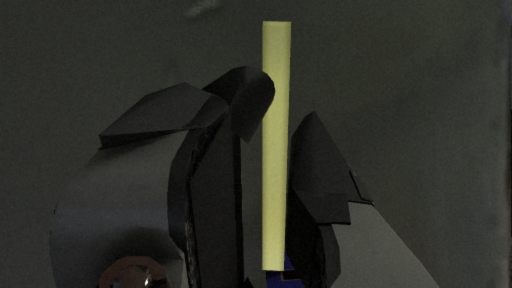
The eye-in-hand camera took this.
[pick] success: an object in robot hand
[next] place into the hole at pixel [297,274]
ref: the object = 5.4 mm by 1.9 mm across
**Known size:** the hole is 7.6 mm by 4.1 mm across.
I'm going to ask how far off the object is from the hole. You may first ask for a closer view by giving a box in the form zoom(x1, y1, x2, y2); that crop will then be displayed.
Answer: zoom(180, 128, 340, 288)
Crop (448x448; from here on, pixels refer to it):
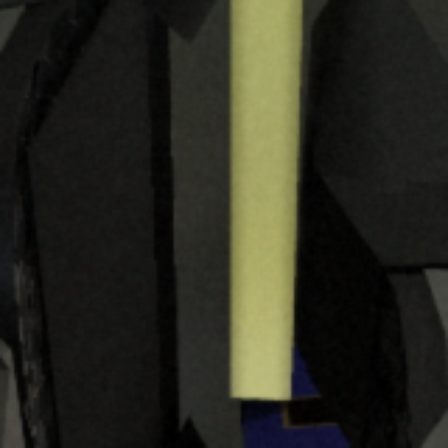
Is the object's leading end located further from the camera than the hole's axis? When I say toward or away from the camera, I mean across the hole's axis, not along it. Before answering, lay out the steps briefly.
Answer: Leading end at (261, 390), hole at (330, 410)
Gap along the axis ≈ 1.1 mm
Pushed straight in, it lands at (261, 401)
Its miss has a component of 10.6 px further from the camera
Scale that way ≈ 6.33 px/mm
Offset = 10.6 / 6.33 = 1.7 mm
Final answer: yes
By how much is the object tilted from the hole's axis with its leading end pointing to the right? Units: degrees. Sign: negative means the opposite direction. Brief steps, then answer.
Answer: Leading end at (261, 390)
30 mm back along its center line: (265, 130)
If it were straight, that would be at (246, 88)
The difference has a component of 18.4 px to the right
At about 12.11 px/mm, that's 18.4 / 12.11 = 1.5 mm
Its tail end leans asin(1.5 / 30) = 3° that way, so its leading end points to the left
Final answer: -3
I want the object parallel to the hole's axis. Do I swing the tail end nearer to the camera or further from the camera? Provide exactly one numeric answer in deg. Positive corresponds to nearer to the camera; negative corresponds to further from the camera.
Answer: -13
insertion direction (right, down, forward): [0.05, 0.93, 0.37]
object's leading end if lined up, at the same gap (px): (329, 399)
